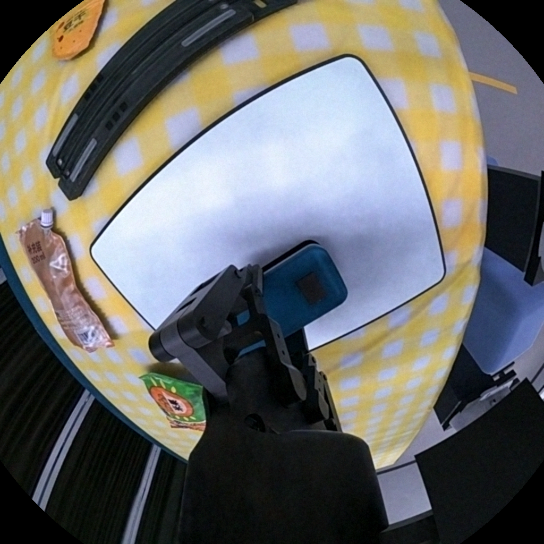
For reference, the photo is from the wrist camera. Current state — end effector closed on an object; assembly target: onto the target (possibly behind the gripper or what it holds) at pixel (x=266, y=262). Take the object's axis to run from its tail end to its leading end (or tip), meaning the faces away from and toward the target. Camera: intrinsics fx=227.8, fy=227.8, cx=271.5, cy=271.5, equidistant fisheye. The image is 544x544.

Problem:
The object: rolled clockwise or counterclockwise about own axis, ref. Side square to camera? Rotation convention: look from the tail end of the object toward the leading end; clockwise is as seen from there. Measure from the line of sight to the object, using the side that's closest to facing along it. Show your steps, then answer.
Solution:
Across its leading end, its midline runs from (217, 328) to (328, 261)
Square to the camera, that would run from (205, 310) to (334, 282)
So it's rolled about 22° counterclockwise
=> counterclockwise
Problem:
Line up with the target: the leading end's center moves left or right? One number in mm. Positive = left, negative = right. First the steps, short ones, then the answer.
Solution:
Leading end at (270, 297), target at (266, 262)
Gap along the axis ≈ 11.1 mm
Pushed straight on, it lands at (270, 290)
Its miss has a component of 5.8 px right
Scale that way ≈ 1.19 px/mm
Offset = 5.8 / 1.19 = 4.9 mm
=> 4.9
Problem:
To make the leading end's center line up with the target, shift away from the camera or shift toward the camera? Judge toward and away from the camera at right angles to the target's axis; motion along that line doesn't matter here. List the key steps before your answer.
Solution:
Leading end at (270, 297), target at (266, 262)
Gap along the axis ≈ 11.1 mm
Pushed straight on, it lands at (270, 290)
Its miss has a component of 27.5 px away from the camera
Scale that way ≈ 1.04 px/mm
Offset = 27.5 / 1.04 = 26.4 mm
=> toward
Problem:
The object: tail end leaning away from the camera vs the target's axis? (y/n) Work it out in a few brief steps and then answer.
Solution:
Leading end at (270, 297)
20 mm back along its center line: (273, 310)
If it were straight, that would be at (270, 312)
The difference has a component of 1.4 px toward the camera
At about 1.05 px/mm, that's 1.4 / 1.05 = 1.3 mm
Its tail end leans asin(1.3 / 20) = 4° that way, so its leading end points away from the camera
=> no
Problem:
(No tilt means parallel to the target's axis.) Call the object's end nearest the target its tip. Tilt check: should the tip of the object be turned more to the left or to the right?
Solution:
right
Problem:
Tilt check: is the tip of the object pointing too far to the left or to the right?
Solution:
left
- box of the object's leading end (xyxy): [198, 234, 341, 346]
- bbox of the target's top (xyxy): [85, 48, 448, 386]
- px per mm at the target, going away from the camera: 1.1
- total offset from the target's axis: 26.9 mm
